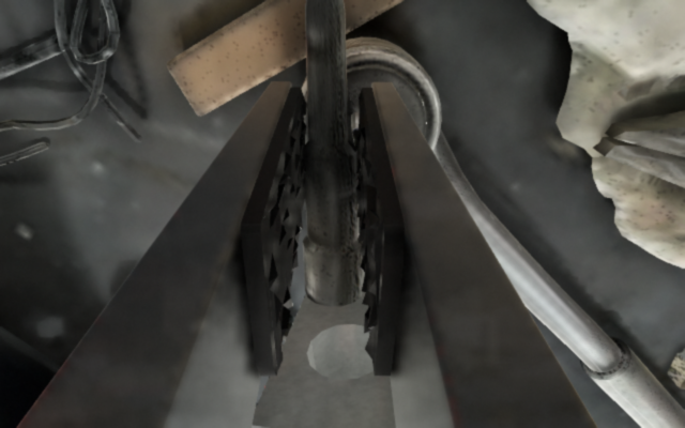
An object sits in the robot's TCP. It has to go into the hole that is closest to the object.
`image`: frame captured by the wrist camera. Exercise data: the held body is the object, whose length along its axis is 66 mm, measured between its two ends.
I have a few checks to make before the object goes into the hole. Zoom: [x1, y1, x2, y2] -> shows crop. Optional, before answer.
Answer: [200, 48, 580, 428]
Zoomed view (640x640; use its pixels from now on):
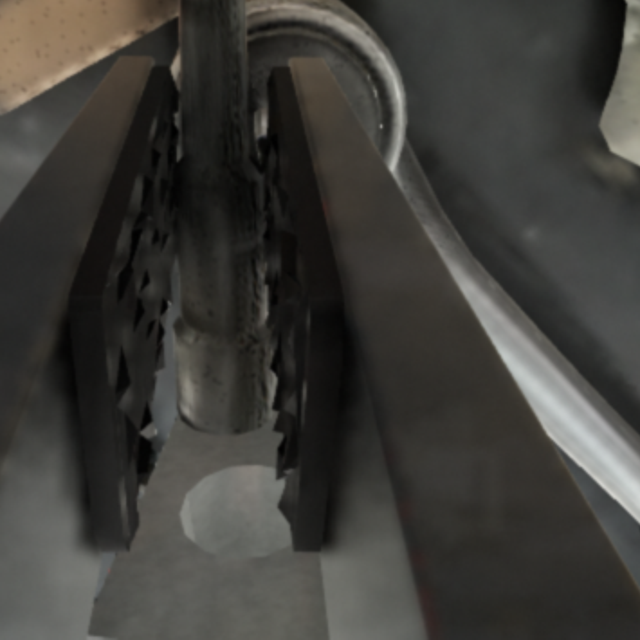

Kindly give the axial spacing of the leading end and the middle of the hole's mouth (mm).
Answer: 14.2 mm

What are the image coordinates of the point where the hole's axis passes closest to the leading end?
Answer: [238, 429]

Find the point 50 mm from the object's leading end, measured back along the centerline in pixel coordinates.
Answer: [214, 35]

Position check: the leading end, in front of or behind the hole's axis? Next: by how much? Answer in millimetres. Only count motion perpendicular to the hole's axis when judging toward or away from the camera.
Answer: behind, 5.2 mm

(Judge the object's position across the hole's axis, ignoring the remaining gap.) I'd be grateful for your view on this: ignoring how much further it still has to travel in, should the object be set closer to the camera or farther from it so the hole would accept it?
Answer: closer

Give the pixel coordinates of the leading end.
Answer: [225, 407]

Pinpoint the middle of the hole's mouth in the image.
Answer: [247, 508]

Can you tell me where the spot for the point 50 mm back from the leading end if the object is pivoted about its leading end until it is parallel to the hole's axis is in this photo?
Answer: [180, 37]

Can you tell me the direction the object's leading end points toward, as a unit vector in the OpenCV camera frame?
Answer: [0.02, 0.89, 0.46]

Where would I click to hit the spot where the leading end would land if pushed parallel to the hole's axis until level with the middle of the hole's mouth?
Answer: [235, 484]

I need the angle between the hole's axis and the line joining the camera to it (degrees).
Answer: 46°
